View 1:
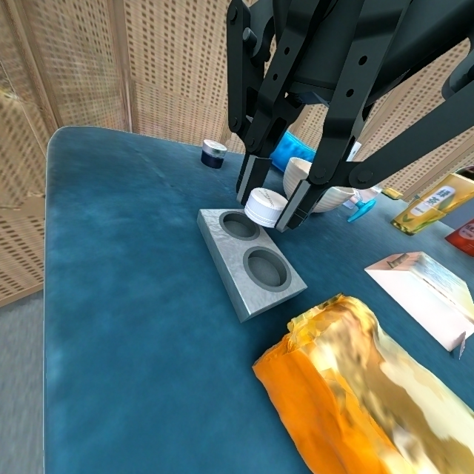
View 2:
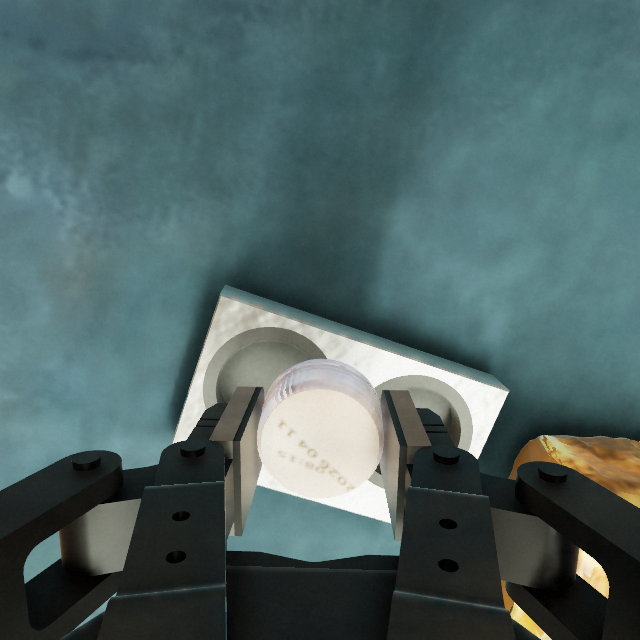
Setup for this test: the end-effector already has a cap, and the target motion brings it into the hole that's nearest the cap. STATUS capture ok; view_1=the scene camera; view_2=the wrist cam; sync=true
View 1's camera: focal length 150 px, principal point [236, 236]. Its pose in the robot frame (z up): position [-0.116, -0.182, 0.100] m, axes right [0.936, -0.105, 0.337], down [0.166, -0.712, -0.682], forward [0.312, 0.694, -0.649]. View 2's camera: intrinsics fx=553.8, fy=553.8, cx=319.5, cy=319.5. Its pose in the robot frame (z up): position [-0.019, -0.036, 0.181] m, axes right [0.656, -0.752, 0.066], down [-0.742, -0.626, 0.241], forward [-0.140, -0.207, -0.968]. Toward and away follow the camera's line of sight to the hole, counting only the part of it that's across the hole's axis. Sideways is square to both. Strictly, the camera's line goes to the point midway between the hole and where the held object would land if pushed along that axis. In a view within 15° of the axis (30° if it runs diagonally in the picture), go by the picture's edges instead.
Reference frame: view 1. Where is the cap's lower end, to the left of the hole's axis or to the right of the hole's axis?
Right
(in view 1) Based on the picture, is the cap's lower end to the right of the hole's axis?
Yes
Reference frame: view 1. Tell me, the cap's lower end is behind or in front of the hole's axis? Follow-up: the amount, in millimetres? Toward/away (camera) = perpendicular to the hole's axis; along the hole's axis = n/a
In front, 5 mm
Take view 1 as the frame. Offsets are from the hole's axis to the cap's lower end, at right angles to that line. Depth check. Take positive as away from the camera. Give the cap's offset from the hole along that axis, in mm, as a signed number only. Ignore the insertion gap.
-5
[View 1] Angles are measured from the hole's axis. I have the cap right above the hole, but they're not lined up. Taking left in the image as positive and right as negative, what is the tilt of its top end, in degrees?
4°
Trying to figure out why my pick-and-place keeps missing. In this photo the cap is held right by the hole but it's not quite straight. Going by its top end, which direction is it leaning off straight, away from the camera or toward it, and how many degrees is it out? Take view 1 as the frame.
Away from the camera, 3°
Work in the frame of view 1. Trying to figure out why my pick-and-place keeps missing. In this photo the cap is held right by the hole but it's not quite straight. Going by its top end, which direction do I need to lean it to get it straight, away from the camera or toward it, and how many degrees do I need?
Toward the camera, 3°
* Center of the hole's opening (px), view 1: [240, 224]
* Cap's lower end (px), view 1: [263, 215]
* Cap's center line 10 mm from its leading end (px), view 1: [267, 205]
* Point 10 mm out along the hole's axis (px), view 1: [243, 216]
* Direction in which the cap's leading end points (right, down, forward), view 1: [-0.29, 0.74, 0.60]
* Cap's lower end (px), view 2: [322, 415]
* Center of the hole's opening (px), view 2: [269, 391]
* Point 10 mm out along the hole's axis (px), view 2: [269, 403]
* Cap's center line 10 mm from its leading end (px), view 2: [321, 430]
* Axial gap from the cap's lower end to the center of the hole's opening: 22 mm
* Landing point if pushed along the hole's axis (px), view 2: [317, 386]
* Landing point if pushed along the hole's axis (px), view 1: [252, 234]
